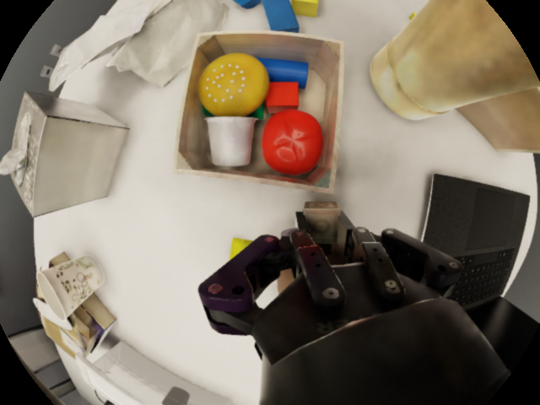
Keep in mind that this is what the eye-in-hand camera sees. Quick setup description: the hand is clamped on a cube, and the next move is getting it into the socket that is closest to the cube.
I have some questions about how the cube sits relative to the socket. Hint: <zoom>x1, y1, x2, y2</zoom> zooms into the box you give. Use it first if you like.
<zoom>280, 180, 380, 280</zoom>
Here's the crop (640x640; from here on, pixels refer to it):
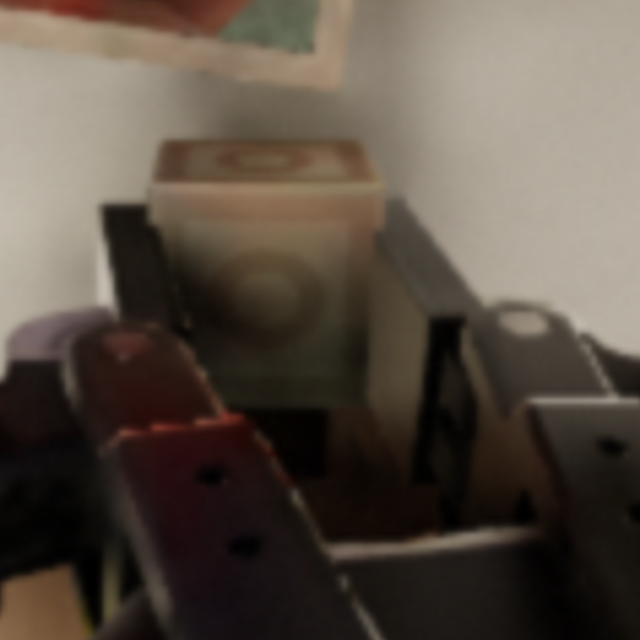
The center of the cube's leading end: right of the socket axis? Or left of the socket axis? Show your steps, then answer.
Leading end at [259, 367], socket at [239, 433]
Gap along the axis ≈ 6.4 mm
Pushed straight in, it lands at [258, 411]
Its miss has a component of 18.4 px right
Scale that way ≈ 7.38 px/mm
Offset = 18.4 / 7.38 = 2.5 mm
=> Right
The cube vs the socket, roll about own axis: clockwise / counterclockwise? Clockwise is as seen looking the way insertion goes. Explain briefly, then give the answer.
Across its leading end, its midline runs from [154, 366] to [365, 368]
Matched to the socket, that would run from [154, 371] to [363, 363]
So it's rolled about 7° clockwise
=> Clockwise
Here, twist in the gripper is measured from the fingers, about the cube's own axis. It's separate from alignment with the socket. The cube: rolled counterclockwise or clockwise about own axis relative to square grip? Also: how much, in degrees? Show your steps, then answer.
Across its leading end, its midline runs from [154, 366] to [365, 368]
Square in the fingers, that would run from [154, 372] to [362, 362]
So it's rolled about 9° clockwise
=> 9 degrees clockwise
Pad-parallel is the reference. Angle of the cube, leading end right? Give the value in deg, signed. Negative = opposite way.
0
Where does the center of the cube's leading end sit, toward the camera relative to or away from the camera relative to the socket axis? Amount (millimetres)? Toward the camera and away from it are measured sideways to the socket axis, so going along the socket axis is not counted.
8.0 mm away
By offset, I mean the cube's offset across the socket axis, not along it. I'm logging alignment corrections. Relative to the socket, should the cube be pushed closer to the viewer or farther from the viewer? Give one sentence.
It should be pushed closer to the viewer.
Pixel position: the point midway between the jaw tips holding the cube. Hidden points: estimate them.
[248, 268]
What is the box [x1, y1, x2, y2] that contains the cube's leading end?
[147, 331, 375, 409]
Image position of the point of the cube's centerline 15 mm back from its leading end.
[262, 263]
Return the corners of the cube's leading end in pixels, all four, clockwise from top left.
[159, 331], [356, 332], [375, 409], [147, 407]
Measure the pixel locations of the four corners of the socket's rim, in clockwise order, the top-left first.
[121, 395], [330, 388], [374, 476], [130, 485]
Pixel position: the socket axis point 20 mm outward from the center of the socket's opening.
[242, 290]
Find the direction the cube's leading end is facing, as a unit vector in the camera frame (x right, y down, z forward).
[0.04, 0.98, 0.19]
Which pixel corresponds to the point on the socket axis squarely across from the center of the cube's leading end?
[240, 388]
